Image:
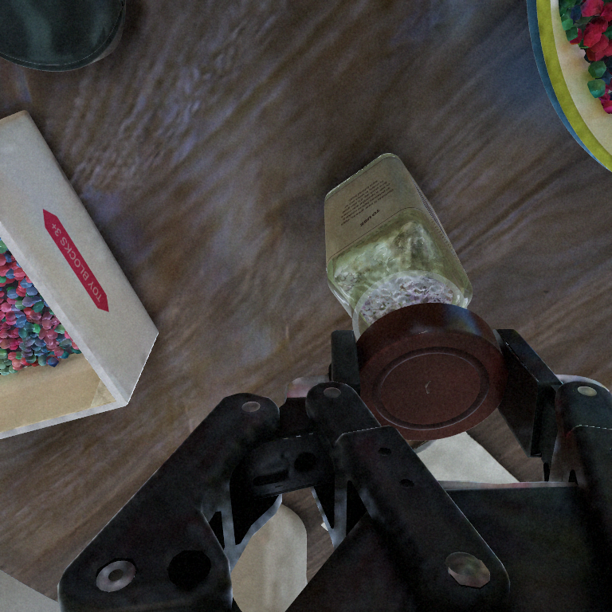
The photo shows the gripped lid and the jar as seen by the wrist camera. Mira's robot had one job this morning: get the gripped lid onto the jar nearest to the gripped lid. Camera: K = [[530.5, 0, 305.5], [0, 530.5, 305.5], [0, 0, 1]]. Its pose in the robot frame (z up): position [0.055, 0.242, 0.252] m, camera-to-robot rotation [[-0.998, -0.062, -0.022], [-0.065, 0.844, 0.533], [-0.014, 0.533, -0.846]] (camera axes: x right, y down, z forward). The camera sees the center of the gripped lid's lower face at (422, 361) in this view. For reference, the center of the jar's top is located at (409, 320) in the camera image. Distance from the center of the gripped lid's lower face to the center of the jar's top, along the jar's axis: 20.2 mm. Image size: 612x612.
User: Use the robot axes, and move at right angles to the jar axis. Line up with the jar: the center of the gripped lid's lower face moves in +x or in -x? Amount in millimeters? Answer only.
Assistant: +x, 1 mm
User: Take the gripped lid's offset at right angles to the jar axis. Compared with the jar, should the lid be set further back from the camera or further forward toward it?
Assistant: Further forward
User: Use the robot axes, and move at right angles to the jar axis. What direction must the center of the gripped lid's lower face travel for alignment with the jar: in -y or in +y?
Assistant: -y
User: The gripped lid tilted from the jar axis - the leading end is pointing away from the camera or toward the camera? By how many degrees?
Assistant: Toward, 4°
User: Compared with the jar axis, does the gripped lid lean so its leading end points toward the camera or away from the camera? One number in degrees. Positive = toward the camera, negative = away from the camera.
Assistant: +4
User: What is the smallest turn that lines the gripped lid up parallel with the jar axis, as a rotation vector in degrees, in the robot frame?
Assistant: [5, 0, 0]
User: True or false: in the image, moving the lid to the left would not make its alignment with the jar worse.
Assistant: True
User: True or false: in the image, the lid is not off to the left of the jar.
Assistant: True
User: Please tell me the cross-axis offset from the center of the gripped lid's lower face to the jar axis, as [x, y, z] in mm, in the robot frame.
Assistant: [1.3, -1.6, 0.0]
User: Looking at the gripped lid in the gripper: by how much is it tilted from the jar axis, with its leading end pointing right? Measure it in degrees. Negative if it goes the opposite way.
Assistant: +1
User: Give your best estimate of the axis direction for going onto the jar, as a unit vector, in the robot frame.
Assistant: [0.00, 0.00, -1.00]
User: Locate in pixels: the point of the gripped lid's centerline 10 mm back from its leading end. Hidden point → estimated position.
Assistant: (428, 385)
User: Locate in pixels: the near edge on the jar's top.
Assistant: (396, 272)
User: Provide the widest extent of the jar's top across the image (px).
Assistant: 115 px
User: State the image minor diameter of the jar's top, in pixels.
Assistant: 93 px
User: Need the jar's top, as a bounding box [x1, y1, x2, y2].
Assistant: [352, 270, 467, 365]
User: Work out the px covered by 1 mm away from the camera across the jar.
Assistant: 2.4
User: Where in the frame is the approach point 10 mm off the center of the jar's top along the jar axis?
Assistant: (414, 337)
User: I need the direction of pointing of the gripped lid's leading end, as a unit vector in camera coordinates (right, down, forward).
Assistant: [0.01, -0.60, 0.80]
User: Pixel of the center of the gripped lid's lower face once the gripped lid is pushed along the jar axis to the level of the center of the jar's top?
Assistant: (412, 324)
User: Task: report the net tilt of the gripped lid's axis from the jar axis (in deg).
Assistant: 5°
